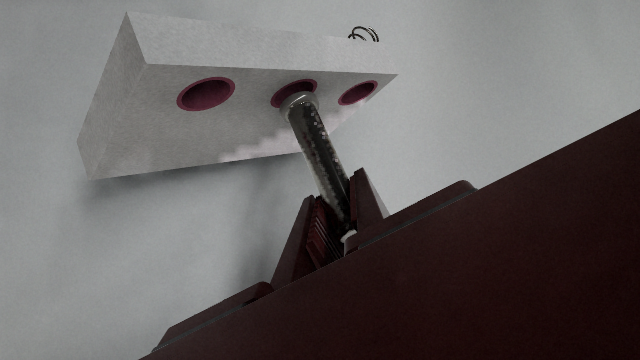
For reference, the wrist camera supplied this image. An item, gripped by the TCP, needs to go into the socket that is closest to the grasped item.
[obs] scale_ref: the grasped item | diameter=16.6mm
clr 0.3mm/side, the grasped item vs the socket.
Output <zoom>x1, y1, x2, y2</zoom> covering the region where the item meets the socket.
<zoom>170, 30, 400, 260</zoom>
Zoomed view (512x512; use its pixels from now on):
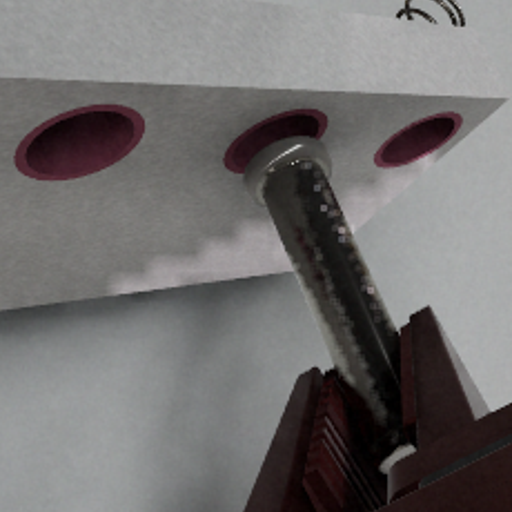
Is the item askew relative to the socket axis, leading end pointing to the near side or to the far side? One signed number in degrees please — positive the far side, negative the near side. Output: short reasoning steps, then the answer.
If it were straight, the item would be seen about 67° from end-on
It's seen about 54° from end-on
Its rear end leans 67 - 54 = 13° to the near side, so its leading end points to the far side
Final answer: 13
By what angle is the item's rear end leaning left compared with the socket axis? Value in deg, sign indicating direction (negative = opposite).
1
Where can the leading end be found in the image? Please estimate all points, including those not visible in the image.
x=285, y=166
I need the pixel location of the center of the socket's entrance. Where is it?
x=276, y=142
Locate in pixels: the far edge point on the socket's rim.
x=284, y=159
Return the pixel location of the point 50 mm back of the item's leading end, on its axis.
x=389, y=402
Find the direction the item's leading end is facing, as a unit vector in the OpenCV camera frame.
[-0.35, -0.83, 0.44]
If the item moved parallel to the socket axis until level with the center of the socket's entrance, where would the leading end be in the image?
x=274, y=142
